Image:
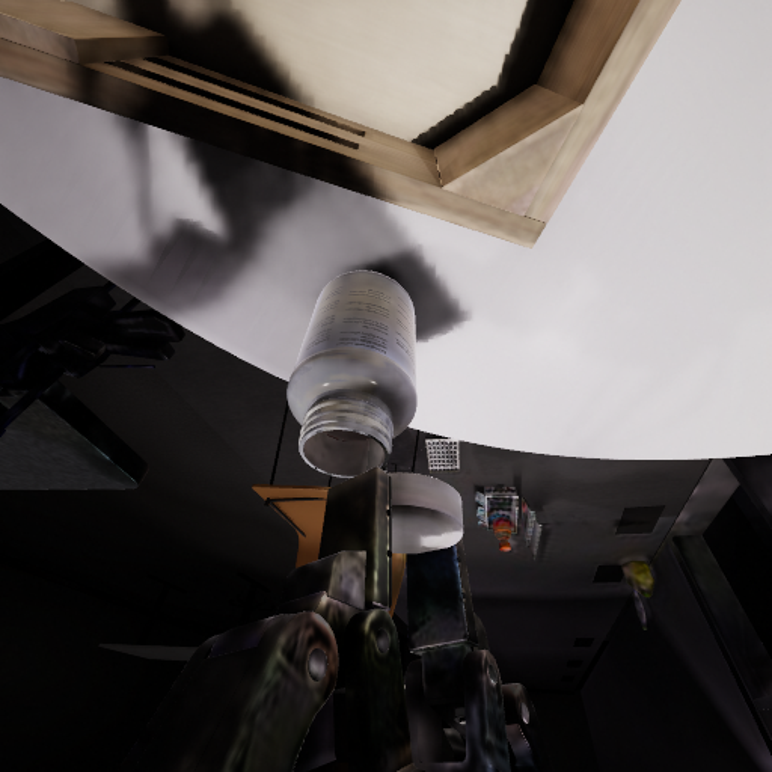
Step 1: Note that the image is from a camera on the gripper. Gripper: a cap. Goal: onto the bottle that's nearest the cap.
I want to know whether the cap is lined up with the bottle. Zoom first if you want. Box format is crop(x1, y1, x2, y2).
crop(230, 310, 580, 660)
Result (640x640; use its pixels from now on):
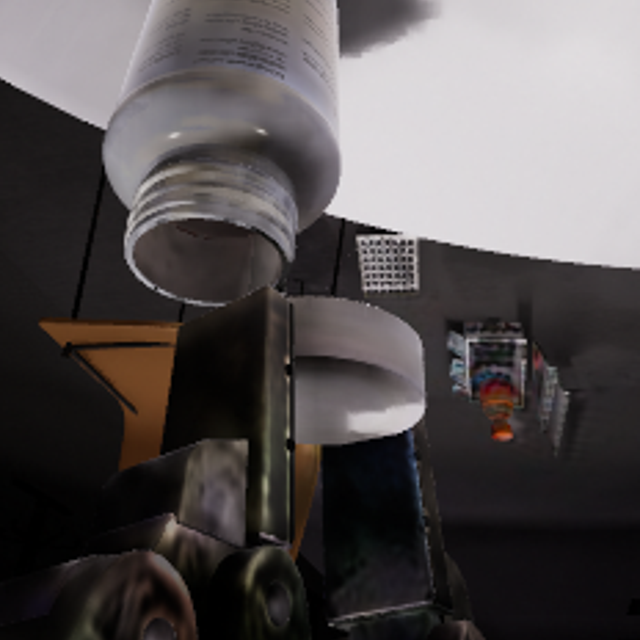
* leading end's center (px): (316, 350)
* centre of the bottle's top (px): (207, 264)
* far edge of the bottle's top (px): (209, 306)
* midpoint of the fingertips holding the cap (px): (306, 357)
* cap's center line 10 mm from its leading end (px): (315, 401)
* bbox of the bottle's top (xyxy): [124, 213, 290, 306]
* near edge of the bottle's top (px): (206, 212)
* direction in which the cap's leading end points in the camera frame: [0.06, -0.71, 0.70]
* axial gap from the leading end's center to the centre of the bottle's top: 16.2 mm
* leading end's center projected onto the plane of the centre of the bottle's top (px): (317, 277)
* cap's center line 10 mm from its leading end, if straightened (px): (316, 401)

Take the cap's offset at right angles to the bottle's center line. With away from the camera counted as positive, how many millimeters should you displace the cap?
-1.8 mm

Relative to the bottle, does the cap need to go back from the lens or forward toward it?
Forward toward the lens, 1.8 mm.

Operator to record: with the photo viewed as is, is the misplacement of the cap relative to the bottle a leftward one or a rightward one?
Rightward

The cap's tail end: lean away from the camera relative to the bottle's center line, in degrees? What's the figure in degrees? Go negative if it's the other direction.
0
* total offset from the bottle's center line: 23.2 mm
